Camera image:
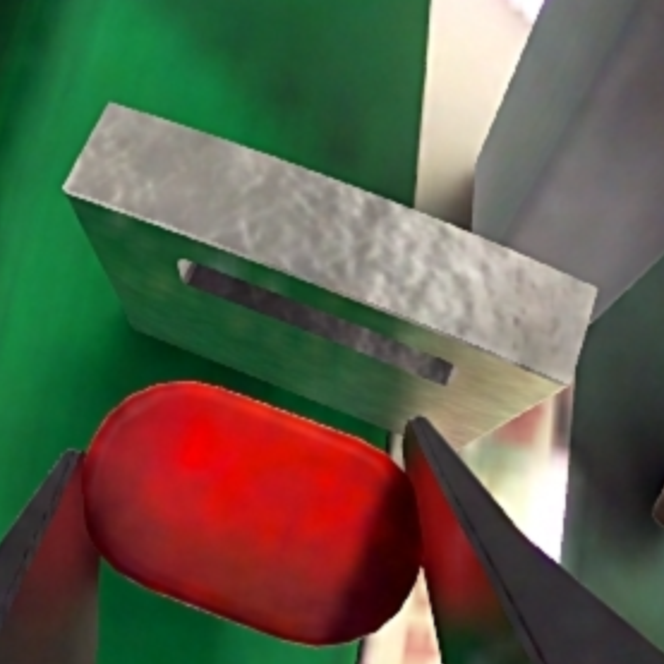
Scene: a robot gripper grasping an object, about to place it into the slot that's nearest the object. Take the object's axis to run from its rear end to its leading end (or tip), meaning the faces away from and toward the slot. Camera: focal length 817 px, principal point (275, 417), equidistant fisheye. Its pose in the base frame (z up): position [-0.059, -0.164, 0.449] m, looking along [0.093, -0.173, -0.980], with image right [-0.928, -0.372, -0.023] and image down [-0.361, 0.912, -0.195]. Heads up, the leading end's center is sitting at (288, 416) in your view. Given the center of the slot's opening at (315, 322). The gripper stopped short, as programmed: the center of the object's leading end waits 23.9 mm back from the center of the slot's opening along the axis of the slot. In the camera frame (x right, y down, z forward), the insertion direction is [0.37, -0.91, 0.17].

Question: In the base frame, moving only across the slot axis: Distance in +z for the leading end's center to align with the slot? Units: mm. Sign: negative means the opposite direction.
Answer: -23.4

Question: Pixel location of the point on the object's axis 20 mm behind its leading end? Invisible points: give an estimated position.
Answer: (245, 532)

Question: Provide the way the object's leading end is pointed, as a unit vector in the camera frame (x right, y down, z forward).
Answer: [0.35, -0.92, 0.17]

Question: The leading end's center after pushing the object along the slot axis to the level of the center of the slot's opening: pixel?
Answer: (340, 288)

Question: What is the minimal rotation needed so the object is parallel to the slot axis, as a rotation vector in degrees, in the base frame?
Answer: [0, 0, -1]

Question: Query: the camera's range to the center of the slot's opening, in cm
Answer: 16.1 cm

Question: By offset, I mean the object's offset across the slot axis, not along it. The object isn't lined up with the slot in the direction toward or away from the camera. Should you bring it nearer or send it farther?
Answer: Farther

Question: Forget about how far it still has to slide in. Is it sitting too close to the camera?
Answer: Yes

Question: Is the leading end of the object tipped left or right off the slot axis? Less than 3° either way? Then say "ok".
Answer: ok

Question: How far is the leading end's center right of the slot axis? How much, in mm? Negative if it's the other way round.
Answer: 1.9

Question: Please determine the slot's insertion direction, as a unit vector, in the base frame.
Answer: [0.00, -1.00, 0.00]

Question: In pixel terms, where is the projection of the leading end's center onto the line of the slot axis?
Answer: (270, 433)
